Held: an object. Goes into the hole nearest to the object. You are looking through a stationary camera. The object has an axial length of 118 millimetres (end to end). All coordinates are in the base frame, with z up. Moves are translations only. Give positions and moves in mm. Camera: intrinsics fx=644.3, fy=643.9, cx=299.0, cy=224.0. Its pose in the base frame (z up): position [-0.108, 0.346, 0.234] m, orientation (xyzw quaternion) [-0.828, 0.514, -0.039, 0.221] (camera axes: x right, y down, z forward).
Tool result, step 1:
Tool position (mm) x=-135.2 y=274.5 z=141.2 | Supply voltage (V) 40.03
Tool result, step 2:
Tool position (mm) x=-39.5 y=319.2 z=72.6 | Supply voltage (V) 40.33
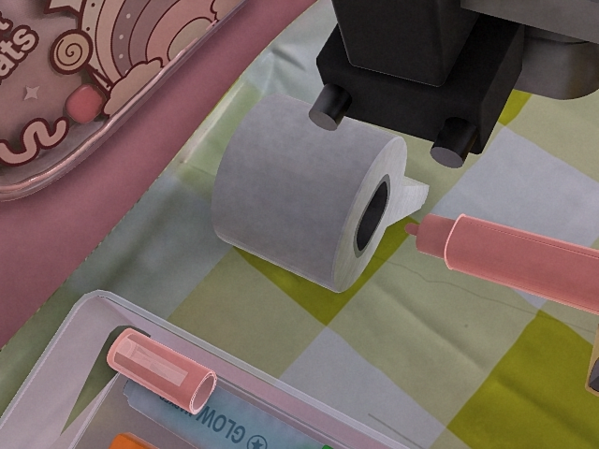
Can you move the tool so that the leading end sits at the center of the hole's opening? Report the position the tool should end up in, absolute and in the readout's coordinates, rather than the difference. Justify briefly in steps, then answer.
Now at x=-39.5 y=319.2 z=72.6
Move by x=-2.5 y=9.0 z=4.1
x: -39.5 - 2.5 = -42.0
y: 319.2 + 9.0 = 328.2
z: 72.6 + 4.1 = 76.7
Answer: x=-42.0 y=328.2 z=76.7
